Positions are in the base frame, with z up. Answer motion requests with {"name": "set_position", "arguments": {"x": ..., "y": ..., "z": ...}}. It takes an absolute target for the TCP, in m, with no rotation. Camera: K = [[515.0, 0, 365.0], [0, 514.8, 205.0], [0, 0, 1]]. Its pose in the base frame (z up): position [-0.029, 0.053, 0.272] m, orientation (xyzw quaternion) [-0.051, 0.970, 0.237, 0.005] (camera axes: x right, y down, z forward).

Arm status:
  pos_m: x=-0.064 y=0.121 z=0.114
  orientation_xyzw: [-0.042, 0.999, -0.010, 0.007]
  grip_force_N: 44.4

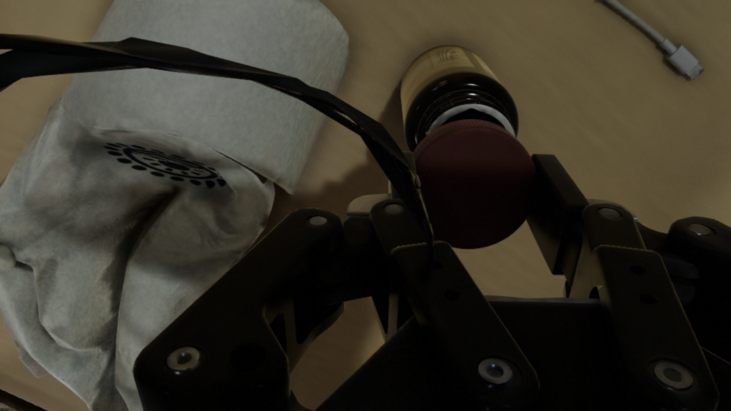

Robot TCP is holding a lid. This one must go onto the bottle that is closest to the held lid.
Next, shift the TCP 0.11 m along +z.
{"name": "set_position", "arguments": {"x": -0.064, "y": 0.121, "z": 0.224}}
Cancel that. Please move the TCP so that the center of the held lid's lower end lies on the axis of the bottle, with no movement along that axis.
{"name": "set_position", "arguments": {"x": -0.069, "y": 0.120, "z": 0.114}}
